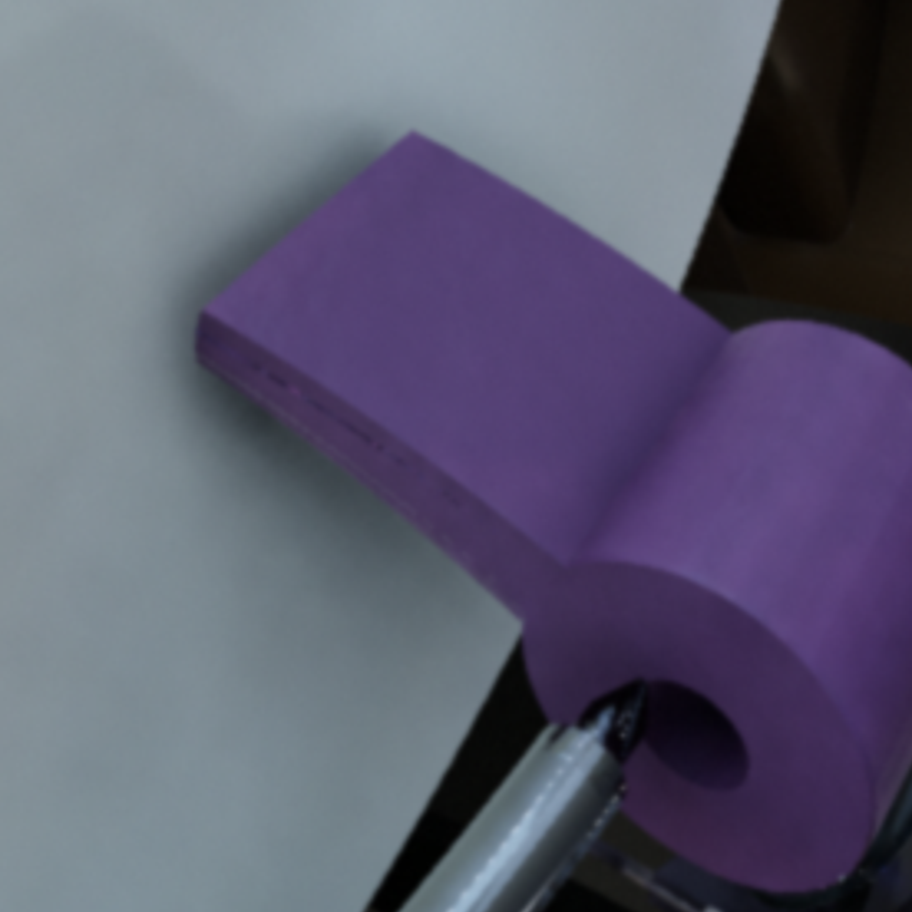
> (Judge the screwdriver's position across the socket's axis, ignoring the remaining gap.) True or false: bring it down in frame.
True
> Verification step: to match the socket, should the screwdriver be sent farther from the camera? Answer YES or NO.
YES
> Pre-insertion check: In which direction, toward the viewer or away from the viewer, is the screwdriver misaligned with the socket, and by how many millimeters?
Toward the viewer, 3.1 mm
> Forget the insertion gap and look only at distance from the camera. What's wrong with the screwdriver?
Too close to the camera.
